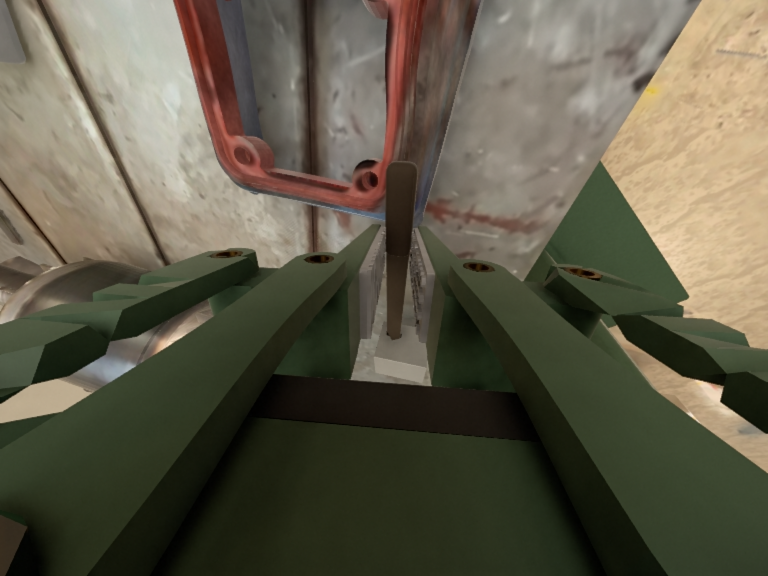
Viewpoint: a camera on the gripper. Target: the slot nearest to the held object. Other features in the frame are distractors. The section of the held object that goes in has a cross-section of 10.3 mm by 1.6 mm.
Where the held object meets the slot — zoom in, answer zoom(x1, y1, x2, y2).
zoom(330, 300, 430, 400)
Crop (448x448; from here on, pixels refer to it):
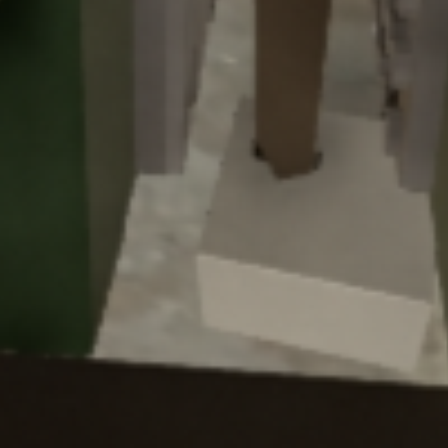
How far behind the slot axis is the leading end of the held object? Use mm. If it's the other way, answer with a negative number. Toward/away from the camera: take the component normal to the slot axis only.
-7.2
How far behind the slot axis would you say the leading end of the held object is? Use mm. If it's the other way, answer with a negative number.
-7.2
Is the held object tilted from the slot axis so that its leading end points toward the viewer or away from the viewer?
Toward
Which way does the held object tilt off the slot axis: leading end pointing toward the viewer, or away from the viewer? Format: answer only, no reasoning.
Toward
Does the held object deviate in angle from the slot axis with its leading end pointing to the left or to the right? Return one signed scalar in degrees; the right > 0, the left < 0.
-1
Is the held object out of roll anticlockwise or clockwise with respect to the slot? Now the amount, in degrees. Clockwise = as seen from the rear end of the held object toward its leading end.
Clockwise, 1°
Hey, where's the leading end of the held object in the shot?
[282, 178]
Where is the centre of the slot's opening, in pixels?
[285, 154]
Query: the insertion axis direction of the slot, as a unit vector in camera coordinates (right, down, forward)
[0.02, 0.66, 0.75]
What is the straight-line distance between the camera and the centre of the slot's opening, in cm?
18.8 cm
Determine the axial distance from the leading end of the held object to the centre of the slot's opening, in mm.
4.2 mm
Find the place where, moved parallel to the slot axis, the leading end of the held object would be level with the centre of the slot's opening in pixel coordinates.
[282, 190]
